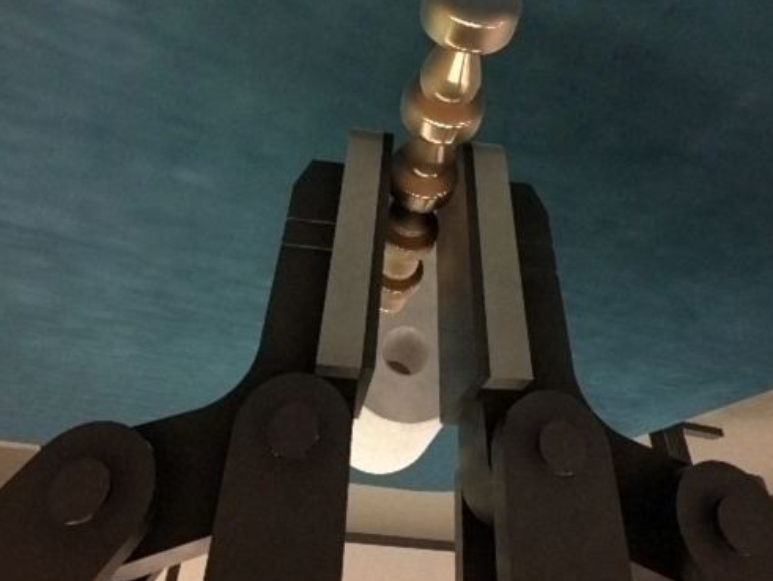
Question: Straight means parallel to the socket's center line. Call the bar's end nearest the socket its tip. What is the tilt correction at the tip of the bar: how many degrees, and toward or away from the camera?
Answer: 3° toward the camera
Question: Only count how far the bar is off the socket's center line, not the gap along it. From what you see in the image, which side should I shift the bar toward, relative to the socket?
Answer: The right
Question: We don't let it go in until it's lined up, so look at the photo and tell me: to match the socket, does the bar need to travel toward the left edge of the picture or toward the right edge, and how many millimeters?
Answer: Toward the right edge, 8 mm
